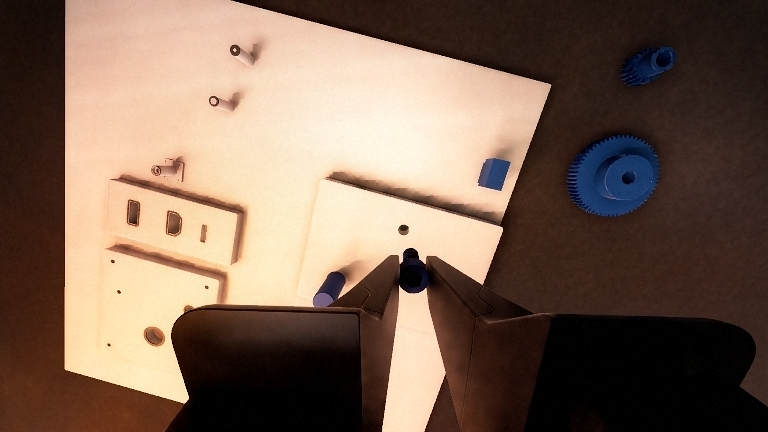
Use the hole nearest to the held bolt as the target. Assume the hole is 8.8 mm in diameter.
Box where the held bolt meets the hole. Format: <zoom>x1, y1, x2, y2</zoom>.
<zoom>360, 200, 460, 300</zoom>
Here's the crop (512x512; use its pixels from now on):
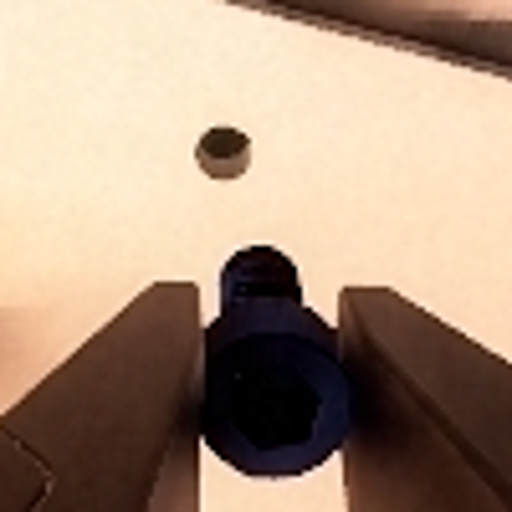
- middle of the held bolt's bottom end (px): (258, 281)
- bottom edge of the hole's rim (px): (223, 181)
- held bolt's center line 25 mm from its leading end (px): (271, 389)
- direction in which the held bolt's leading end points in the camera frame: [0.06, -0.19, 0.98]
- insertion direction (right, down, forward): [0.06, -0.19, 0.98]
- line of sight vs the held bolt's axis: 20°
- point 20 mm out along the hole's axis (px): (226, 187)
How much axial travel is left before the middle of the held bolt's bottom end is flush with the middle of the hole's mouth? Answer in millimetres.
Hard to tell when looking along the axis: roughly 68 to 89 mm. A side view would settle it.
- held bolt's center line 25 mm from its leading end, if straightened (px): (271, 387)
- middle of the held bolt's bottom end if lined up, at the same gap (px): (235, 330)
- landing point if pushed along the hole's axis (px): (239, 121)
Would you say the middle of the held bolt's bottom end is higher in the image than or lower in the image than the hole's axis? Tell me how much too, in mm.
higher, 5.2 mm
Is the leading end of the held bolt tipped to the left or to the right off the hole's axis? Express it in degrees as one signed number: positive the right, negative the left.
0
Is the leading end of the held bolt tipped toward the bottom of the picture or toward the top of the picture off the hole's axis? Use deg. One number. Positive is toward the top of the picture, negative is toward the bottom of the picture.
0
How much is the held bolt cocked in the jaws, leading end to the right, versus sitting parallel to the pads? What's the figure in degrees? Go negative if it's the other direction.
1
